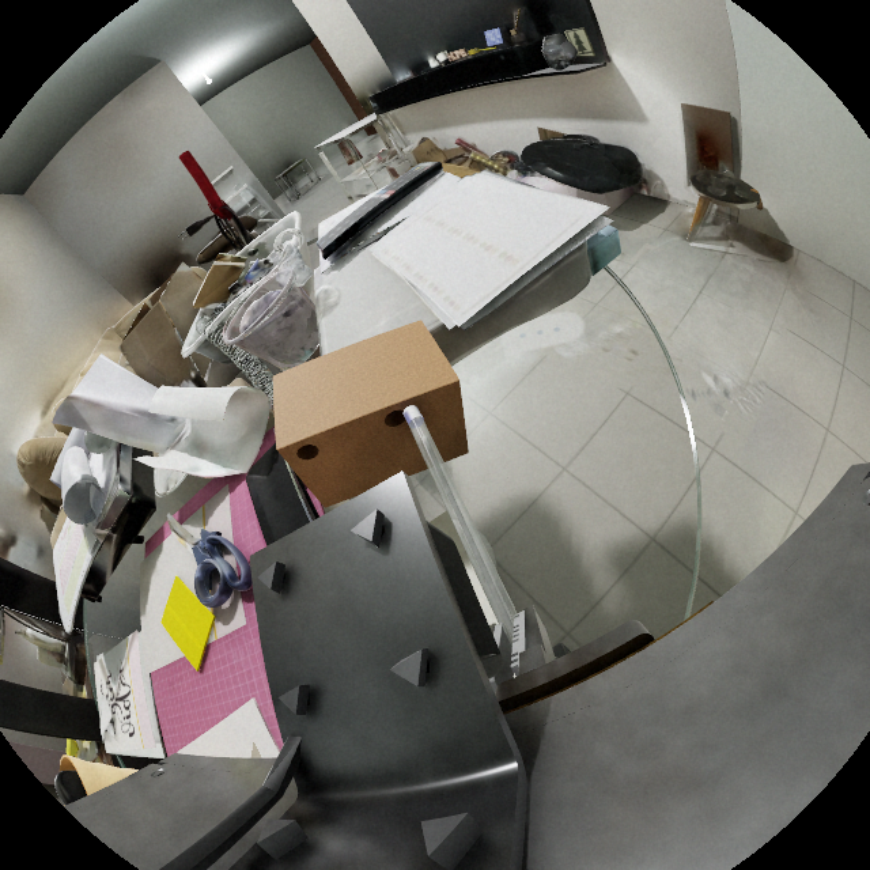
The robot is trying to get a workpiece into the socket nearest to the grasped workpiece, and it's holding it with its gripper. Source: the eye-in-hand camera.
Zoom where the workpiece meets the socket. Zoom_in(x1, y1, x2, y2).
zoom_in(320, 350, 460, 490)
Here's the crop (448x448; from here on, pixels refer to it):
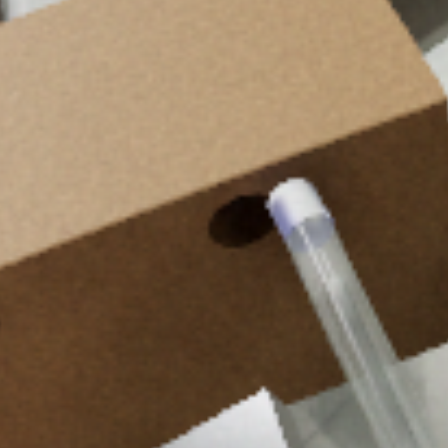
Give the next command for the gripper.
Move the workpiece 8.4 mm left and 5.0 mm to the far side. Then guide it straight in.
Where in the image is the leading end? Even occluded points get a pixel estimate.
(290, 197)
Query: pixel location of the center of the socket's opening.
(243, 221)
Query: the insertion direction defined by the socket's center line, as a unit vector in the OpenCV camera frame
[-0.34, -0.71, 0.61]
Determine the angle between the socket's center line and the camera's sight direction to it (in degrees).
47°
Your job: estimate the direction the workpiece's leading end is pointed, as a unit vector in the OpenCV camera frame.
[-0.35, -0.71, 0.61]
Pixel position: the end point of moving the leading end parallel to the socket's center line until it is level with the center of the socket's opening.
(283, 181)
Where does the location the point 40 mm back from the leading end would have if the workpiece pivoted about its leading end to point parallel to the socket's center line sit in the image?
(377, 393)
